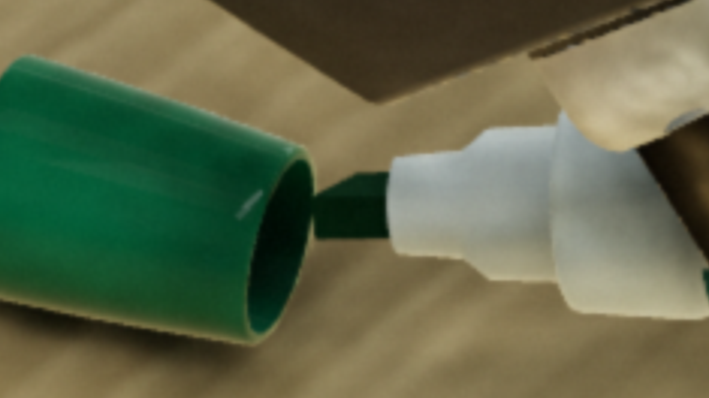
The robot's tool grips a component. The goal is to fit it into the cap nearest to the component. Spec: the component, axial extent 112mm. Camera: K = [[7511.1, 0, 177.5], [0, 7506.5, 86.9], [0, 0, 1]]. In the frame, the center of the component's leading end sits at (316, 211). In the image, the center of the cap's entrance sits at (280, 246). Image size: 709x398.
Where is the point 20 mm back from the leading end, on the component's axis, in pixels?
(580, 208)
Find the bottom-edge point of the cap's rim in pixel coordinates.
(257, 333)
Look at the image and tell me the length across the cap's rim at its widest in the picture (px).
179 px
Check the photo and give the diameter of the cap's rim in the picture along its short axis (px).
49 px
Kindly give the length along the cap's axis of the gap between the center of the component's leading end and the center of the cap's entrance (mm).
4.3 mm
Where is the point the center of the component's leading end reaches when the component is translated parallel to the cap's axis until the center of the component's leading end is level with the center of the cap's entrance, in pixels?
(262, 197)
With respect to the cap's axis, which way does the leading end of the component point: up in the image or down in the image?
down
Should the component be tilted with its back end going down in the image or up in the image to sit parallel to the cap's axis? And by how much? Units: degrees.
down, 15°
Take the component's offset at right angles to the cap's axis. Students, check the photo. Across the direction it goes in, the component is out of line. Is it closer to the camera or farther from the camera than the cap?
Closer
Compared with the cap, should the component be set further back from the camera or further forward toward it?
Further back
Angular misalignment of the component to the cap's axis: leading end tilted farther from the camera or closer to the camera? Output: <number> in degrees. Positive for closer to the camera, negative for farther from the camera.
2
